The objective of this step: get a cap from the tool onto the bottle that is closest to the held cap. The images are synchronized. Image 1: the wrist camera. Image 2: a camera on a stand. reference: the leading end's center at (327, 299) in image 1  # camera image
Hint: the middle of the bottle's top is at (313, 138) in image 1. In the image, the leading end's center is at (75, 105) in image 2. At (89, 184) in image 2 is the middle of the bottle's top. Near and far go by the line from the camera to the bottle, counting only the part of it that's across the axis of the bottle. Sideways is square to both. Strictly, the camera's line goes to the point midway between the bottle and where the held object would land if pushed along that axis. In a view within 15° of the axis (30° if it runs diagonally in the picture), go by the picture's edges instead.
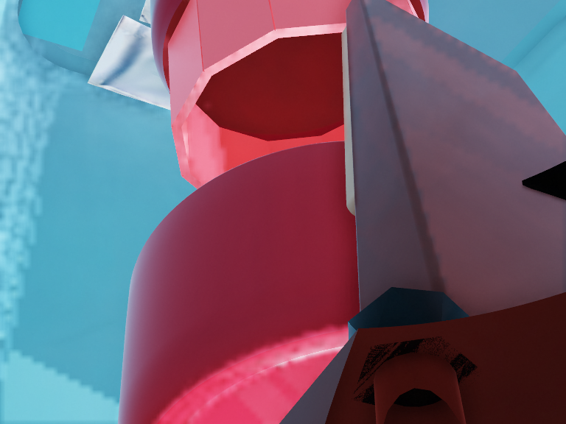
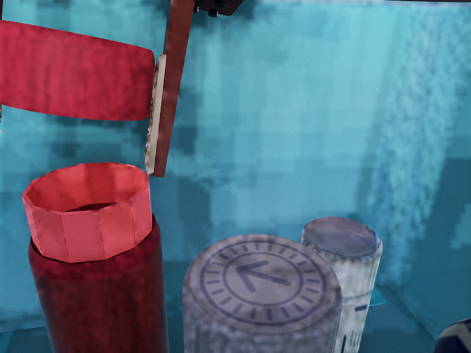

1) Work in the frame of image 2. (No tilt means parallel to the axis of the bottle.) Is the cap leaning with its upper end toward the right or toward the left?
Its upper end is leaning toward the right.

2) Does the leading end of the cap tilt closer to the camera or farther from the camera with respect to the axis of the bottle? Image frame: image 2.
closer

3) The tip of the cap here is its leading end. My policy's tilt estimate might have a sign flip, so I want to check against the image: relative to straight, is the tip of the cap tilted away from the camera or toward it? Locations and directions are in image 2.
The tip is tilted toward the camera.

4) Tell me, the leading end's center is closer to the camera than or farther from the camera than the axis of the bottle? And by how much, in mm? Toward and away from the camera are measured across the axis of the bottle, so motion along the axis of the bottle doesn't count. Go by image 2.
2.7 mm farther

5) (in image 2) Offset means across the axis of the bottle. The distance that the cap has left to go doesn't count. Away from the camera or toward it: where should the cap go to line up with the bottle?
Toward it
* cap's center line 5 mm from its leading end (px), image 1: (334, 331)
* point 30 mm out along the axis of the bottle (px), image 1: (352, 313)
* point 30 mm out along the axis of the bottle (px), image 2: (76, 101)
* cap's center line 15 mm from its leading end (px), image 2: (78, 59)
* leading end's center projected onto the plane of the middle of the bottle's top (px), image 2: (87, 181)
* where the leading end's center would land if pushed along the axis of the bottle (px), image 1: (295, 138)
